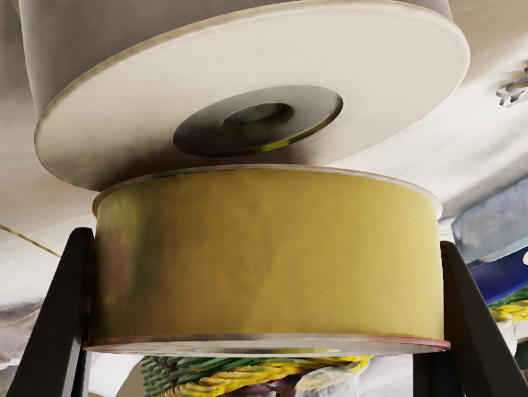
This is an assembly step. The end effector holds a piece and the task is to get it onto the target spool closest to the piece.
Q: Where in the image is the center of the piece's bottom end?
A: (268, 217)
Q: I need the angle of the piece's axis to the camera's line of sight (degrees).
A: 76.3°
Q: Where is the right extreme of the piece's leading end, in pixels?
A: (439, 215)
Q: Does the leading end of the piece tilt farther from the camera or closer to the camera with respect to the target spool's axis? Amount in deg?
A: farther, 1.4°
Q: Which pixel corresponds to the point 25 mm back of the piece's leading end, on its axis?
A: (267, 342)
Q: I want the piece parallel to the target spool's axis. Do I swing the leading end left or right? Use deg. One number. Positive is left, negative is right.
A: 13.1
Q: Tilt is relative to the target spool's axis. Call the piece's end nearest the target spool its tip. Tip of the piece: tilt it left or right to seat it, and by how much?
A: Left by 13.1°
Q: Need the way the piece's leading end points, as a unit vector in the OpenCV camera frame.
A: [0.00, -0.97, 0.24]
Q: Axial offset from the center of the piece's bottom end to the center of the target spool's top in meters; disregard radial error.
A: 0.0084 m
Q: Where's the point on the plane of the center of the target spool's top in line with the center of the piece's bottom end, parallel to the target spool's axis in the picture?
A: (259, 178)
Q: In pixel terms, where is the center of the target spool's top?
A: (258, 125)
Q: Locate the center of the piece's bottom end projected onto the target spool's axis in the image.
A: (270, 173)
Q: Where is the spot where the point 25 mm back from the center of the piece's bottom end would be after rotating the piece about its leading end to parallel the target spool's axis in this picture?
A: (297, 339)
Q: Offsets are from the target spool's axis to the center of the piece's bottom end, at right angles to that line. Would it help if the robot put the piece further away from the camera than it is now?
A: No
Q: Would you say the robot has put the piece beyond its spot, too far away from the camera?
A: Yes
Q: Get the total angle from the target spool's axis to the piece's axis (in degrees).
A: 13.1°
